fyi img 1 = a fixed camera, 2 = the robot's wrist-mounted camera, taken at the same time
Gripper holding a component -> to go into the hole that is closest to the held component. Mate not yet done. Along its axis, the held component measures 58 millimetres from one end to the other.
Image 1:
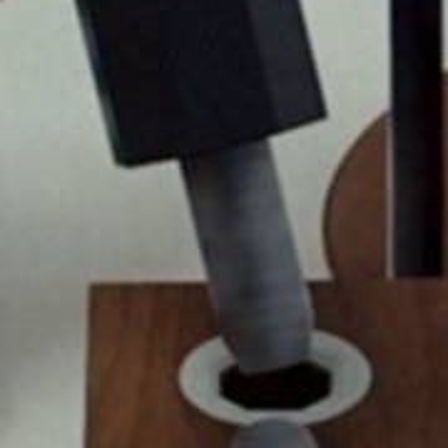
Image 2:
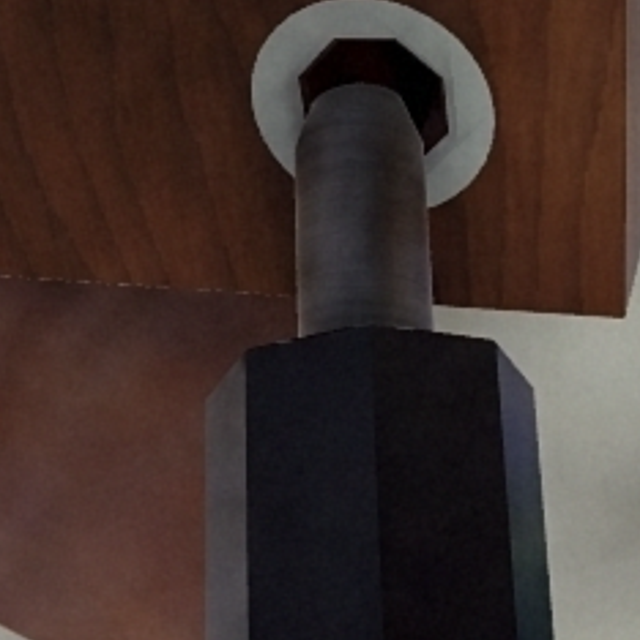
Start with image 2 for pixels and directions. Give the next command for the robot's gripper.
Swing the component's back end 24.0 degrees to the left and 17.0 degrees toward the viewer, pivoting on its leading end. Move the component 1.1 mm to the right and 1.6 mm away from the viewer. Then slide it straight in.
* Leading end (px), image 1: (276, 366)
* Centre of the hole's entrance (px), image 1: (275, 376)
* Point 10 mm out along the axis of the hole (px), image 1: (274, 294)
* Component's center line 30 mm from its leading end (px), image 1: (208, 87)
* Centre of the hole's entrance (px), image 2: (369, 111)
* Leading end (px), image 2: (356, 107)
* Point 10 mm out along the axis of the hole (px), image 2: (335, 183)
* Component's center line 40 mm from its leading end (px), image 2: (377, 602)
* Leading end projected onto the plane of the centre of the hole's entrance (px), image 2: (365, 91)
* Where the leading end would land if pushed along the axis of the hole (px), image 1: (277, 385)
